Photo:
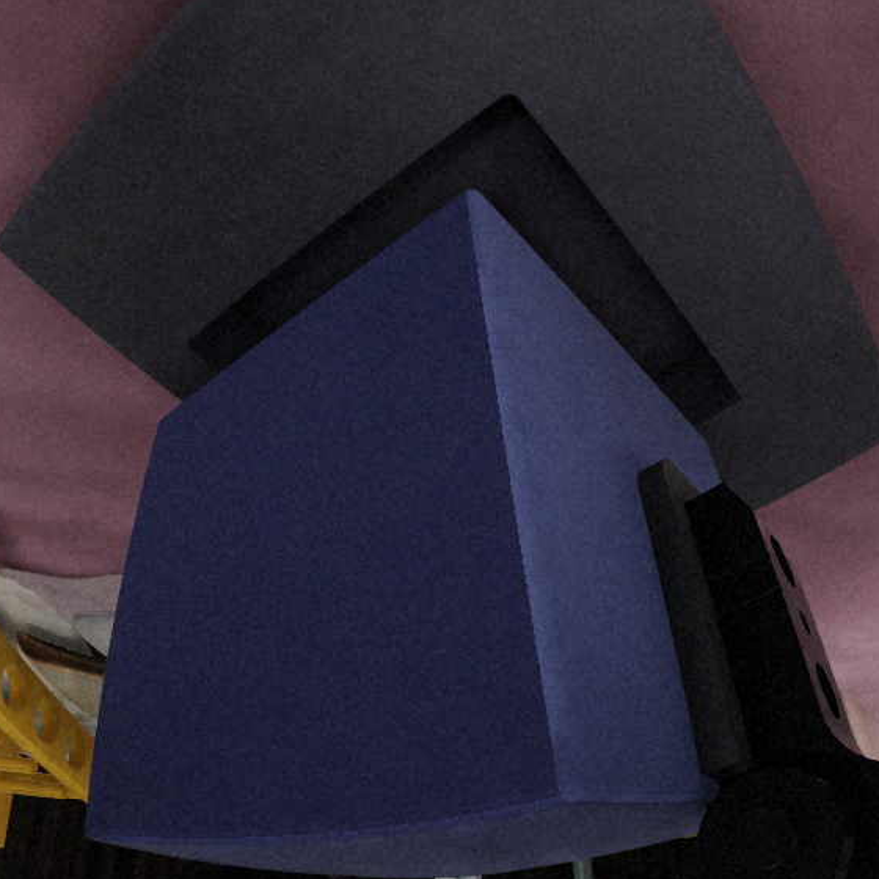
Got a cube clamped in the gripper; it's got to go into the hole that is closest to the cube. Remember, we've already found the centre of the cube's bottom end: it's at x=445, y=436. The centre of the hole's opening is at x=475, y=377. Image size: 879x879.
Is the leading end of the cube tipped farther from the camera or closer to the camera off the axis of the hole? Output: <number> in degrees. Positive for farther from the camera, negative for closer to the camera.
-3
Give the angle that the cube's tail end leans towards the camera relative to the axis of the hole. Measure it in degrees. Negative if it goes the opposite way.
-3
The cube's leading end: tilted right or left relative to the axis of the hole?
Left
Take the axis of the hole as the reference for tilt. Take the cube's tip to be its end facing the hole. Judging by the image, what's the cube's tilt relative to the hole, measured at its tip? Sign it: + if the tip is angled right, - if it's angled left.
-4°
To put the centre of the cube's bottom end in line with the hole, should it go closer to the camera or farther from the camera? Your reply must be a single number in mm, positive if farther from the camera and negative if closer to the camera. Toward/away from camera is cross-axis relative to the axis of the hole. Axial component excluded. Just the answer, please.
-7.9
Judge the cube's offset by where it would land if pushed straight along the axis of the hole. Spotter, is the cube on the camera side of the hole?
No
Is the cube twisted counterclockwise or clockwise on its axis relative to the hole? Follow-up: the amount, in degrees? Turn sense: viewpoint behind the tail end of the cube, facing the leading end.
0 degrees
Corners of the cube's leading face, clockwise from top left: x=157, y=419, x=473, y=181, x=706, y=438, x=432, y=572
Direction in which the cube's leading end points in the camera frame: [-0.10, -0.64, 0.76]
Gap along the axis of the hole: 6.0 mm
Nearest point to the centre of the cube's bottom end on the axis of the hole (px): x=476, y=403
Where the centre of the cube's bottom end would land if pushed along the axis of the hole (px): x=446, y=411
